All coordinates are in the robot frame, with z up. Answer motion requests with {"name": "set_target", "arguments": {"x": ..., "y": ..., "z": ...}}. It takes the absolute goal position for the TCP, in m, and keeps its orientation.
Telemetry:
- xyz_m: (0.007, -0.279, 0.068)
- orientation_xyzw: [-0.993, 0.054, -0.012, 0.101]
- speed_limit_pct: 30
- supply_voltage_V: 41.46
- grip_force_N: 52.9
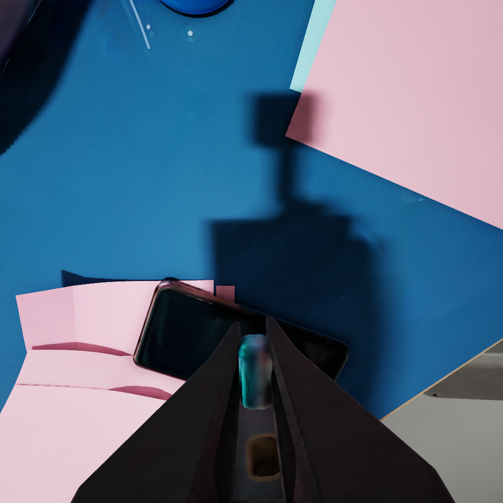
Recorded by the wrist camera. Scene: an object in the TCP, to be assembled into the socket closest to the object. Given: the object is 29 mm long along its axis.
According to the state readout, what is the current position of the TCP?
(0.007, -0.279, 0.068)

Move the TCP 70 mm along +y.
{"name": "set_target", "arguments": {"x": 0.007, "y": -0.209, "z": 0.068}}
